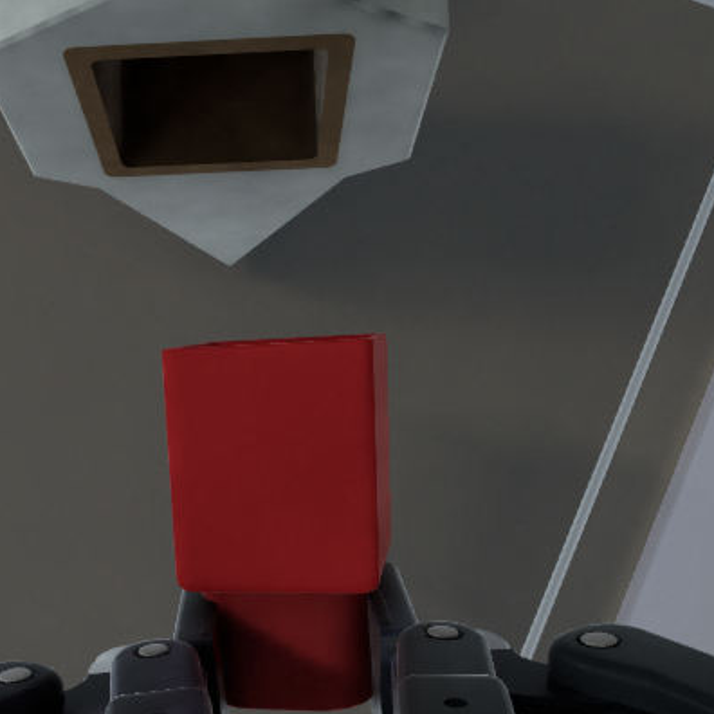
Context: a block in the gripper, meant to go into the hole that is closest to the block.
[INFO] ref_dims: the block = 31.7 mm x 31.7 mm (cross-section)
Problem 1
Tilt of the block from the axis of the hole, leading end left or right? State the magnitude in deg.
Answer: left, 1°
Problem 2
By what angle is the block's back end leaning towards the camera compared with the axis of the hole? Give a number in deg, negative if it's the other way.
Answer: -17
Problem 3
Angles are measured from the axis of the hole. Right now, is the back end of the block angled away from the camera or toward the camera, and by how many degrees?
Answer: Away from the camera, 17 degrees
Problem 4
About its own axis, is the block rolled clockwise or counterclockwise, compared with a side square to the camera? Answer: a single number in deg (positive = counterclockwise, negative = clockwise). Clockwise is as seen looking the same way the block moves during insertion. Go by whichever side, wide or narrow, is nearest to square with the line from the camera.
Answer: +10
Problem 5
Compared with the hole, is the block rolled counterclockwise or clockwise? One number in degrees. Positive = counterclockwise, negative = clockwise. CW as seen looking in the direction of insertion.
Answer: +11
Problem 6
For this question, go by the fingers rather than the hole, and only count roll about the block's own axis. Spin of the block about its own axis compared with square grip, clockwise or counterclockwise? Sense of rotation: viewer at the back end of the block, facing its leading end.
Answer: counterclockwise
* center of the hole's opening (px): [214, 114]
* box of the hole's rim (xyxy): [89, 48, 329, 168]
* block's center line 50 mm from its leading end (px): [293, 637]
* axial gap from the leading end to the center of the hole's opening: 39.1 mm
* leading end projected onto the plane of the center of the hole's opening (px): [273, 109]
